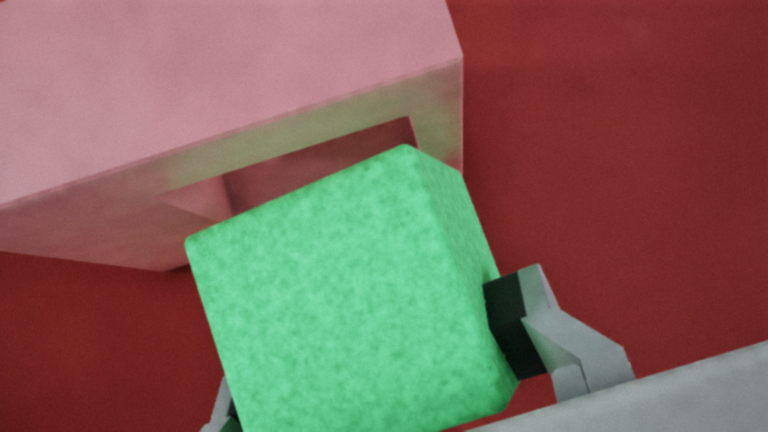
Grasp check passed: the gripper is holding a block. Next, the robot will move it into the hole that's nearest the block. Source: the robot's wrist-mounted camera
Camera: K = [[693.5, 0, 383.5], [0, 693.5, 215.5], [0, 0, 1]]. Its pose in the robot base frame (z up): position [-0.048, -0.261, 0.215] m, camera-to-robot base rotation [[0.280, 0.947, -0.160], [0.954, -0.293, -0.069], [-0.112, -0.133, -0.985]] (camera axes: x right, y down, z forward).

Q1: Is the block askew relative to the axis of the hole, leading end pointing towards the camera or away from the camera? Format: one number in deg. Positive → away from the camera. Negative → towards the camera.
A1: -1

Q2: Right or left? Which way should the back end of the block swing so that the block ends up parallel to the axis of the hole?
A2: Left

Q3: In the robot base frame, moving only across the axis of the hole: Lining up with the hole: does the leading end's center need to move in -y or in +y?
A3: -y

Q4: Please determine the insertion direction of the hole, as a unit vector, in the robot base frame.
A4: [-1.00, 0.00, 0.00]

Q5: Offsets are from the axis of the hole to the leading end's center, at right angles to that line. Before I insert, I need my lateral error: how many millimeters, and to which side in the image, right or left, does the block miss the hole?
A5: 5.2 mm, right

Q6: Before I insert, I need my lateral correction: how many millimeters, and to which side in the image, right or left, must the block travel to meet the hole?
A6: 5.2 mm, left

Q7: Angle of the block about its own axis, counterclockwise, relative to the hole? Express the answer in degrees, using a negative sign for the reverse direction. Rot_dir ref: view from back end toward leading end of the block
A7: 12

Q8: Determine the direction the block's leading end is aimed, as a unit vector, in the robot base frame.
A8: [-1.00, -0.06, 0.03]

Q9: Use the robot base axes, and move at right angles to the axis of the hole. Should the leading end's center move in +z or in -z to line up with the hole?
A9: +z

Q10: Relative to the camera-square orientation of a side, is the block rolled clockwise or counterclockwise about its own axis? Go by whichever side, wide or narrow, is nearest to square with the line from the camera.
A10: Counterclockwise

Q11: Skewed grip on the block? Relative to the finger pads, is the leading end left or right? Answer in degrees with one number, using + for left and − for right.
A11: 0

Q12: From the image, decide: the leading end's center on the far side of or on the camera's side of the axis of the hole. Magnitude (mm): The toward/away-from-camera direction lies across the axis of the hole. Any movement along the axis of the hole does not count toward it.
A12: Far side, 2.3 mm

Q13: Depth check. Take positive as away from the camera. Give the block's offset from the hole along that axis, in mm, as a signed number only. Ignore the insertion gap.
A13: +2.3
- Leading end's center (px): [335, 199]
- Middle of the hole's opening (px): [308, 181]
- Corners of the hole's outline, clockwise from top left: [149, 197], [410, 114], [425, 170], [236, 228]
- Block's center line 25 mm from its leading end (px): [368, 293]
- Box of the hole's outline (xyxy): [149, 114, 425, 228]
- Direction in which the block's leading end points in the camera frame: [-0.34, -0.93, 0.14]
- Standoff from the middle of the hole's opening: 5.7 mm
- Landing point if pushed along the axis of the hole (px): [328, 178]
